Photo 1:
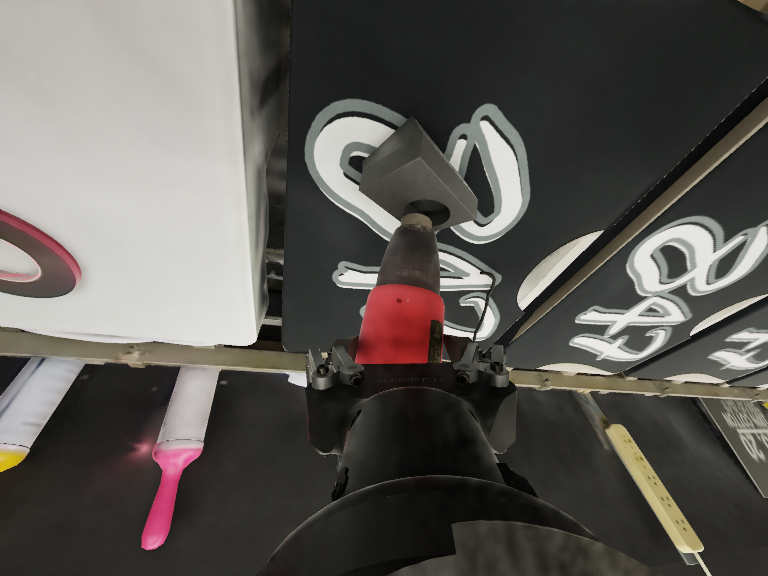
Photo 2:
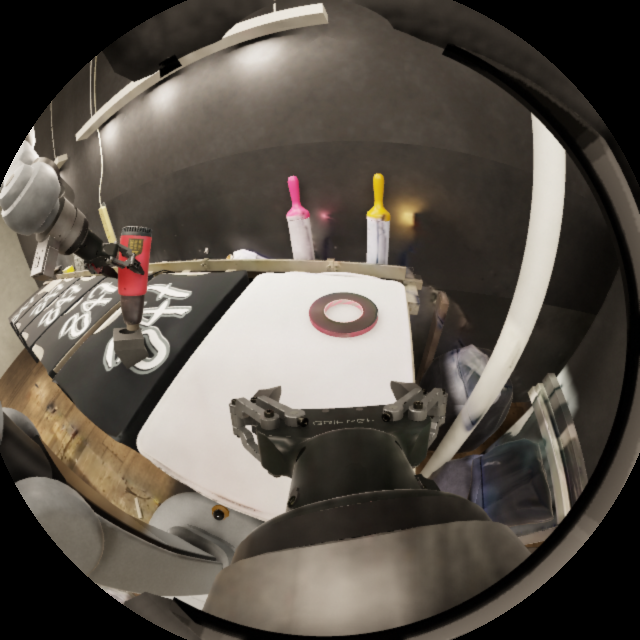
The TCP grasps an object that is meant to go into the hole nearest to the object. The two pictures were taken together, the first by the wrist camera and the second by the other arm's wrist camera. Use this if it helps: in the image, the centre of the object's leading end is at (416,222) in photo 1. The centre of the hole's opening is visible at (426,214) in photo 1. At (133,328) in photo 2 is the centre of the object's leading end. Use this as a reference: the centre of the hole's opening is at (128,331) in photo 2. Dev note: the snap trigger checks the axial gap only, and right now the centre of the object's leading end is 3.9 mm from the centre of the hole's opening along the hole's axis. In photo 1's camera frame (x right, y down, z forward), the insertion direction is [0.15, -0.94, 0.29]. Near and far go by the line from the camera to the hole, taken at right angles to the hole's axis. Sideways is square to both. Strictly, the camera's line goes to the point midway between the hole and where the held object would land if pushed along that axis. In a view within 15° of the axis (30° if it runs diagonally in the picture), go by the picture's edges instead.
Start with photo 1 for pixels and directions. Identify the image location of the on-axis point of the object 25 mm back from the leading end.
(413,243)

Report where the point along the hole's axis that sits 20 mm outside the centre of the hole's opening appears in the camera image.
(424,231)

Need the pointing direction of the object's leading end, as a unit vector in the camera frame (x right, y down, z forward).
[0.15, -0.94, 0.31]

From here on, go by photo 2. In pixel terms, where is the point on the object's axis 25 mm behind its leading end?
(132,318)

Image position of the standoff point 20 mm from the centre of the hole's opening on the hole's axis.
(127,322)

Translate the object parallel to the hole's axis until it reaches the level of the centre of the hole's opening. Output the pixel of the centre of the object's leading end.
(133,330)

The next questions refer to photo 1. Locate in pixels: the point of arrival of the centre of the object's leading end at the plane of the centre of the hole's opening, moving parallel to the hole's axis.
(416,218)

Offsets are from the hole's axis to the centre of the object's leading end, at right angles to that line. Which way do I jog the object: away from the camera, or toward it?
toward

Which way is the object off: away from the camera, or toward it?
away

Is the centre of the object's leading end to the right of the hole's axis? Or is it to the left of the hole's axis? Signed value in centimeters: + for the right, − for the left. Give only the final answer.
-0.90

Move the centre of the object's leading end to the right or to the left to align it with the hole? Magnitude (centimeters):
0.90 cm right

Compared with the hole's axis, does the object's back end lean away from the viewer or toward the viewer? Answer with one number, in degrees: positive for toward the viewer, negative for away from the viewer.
+1.2

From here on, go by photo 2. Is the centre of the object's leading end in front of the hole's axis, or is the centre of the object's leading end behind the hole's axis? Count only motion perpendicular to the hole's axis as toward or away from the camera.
Behind
